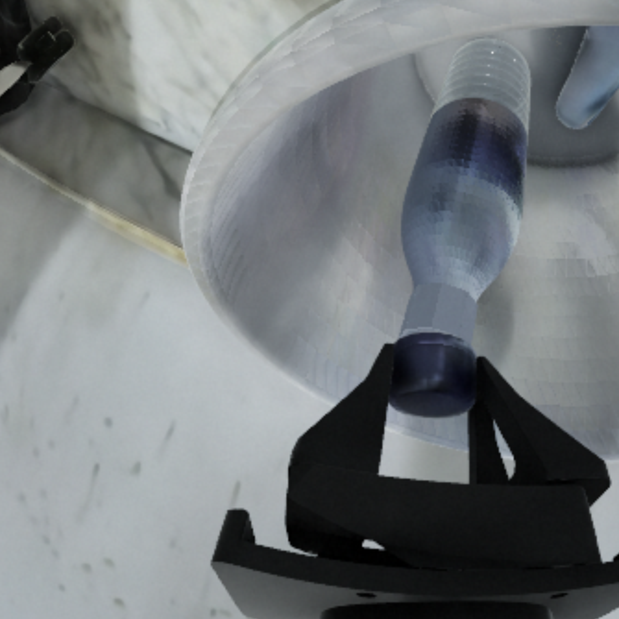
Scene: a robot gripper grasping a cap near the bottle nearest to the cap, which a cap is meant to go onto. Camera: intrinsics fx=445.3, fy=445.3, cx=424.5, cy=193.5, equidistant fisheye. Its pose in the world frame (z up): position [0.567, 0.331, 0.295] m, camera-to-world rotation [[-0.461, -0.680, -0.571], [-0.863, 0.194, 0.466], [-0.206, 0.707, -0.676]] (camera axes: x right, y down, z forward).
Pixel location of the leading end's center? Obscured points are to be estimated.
x=432, y=351
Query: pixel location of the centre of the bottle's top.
x=434, y=344
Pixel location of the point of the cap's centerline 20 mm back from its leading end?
x=430, y=395
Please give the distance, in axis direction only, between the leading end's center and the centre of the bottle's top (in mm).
3.2 mm
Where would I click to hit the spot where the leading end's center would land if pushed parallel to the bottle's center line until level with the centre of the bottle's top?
x=434, y=344
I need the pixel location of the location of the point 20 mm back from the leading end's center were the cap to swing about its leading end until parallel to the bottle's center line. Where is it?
x=422, y=397
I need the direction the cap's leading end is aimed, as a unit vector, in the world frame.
[-0.03, 0.18, -0.98]
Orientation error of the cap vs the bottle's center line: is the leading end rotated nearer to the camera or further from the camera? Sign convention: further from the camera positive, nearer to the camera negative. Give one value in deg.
+7
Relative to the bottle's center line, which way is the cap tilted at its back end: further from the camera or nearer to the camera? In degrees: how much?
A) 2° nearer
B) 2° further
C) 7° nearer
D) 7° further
C
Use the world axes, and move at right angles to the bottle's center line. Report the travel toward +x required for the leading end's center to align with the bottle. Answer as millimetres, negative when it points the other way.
+0.1
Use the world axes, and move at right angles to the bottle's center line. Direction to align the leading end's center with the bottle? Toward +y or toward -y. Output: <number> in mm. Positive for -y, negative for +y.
-0.1
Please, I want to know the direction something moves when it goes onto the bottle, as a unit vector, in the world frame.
[0.00, 0.00, -1.00]
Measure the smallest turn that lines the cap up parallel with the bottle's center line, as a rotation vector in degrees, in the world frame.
[-10, -2, 0]
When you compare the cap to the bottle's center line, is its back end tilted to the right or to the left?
Right
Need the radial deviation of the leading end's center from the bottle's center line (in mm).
0.2 mm
